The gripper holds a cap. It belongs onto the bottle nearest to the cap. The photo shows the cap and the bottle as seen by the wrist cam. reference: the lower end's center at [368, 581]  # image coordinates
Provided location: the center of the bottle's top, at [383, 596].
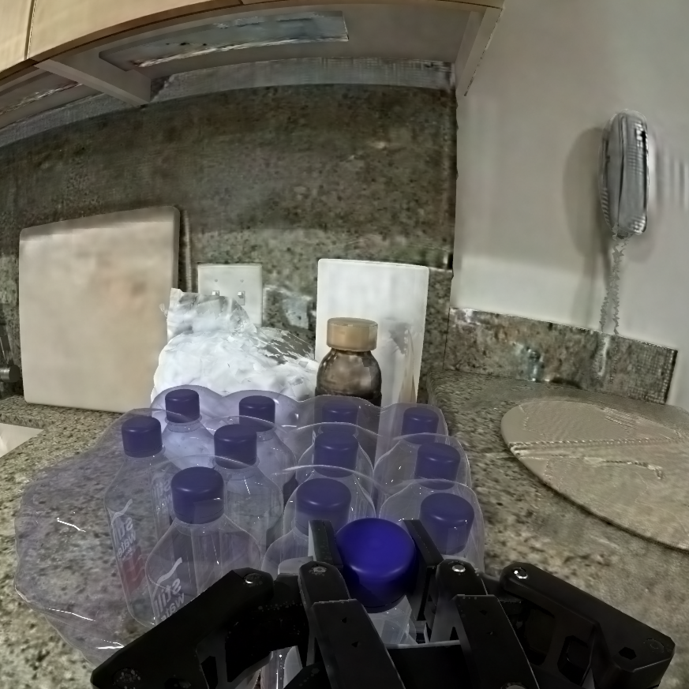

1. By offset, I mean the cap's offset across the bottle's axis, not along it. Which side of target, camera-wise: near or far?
Far.

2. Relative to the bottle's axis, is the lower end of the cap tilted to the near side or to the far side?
far side

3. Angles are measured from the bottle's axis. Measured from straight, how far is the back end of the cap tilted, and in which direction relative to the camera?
9°, toward the camera

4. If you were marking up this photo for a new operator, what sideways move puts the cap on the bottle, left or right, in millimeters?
Right, 6.7 mm

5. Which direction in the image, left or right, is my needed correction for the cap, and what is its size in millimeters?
Right, 6.7 mm
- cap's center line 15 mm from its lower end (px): [373, 554]
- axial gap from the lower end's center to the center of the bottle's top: 4.6 mm
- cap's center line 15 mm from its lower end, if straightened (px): [374, 549]
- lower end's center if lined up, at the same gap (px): [385, 587]
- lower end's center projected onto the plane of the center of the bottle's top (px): [366, 590]
